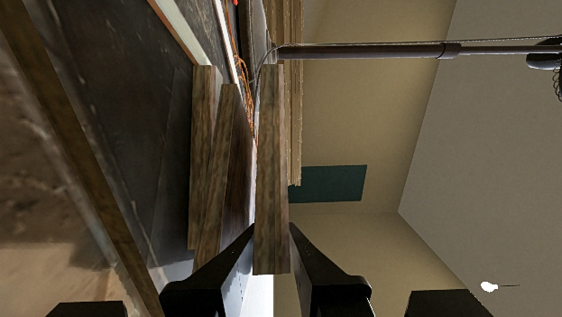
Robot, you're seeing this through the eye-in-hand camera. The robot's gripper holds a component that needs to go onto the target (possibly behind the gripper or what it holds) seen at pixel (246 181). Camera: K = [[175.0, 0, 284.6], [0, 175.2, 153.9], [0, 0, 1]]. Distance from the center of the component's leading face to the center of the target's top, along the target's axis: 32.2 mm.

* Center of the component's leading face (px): [265, 173]
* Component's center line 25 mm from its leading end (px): [283, 172]
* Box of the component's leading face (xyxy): [251, 63, 269, 275]
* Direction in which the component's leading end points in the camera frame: [-1.00, 0.01, -0.03]
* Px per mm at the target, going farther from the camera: 0.1
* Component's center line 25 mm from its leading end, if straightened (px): [282, 172]
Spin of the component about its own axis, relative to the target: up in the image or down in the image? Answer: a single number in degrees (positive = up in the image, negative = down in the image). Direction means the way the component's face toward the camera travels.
0
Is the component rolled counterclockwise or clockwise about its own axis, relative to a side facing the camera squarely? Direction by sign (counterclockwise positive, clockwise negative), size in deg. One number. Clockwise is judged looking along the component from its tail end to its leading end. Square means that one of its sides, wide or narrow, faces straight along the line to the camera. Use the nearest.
-19
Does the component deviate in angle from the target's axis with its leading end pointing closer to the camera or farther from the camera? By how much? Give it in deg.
Closer, 1°
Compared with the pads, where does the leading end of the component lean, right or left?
Left
